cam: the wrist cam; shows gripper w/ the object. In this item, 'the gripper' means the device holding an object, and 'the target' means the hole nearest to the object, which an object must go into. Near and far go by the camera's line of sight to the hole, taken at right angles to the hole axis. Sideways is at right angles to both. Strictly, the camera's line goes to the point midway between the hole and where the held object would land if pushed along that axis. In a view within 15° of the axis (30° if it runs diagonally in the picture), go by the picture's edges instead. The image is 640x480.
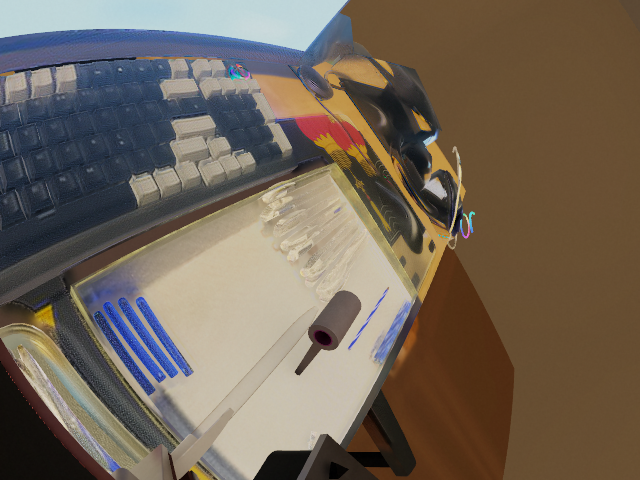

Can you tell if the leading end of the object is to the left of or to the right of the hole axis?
left
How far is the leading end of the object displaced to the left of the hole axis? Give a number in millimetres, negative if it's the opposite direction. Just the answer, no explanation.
14
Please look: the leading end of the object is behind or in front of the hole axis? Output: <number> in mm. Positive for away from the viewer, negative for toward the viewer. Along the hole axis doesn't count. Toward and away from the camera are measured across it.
-21
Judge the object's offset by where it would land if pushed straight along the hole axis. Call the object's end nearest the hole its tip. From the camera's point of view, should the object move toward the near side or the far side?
Toward the far side.
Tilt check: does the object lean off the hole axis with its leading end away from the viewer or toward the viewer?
toward
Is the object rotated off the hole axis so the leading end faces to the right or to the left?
right
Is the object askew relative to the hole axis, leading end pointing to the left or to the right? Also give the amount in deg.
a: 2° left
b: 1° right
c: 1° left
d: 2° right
d
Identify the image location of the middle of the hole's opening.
(322, 338)
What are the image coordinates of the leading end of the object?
(316, 308)
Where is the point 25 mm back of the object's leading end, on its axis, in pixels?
(292, 335)
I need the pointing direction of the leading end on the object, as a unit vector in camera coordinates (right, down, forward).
[0.51, -0.47, 0.72]
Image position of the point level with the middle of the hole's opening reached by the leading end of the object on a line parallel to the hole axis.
(317, 306)
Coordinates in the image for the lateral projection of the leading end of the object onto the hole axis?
(321, 340)
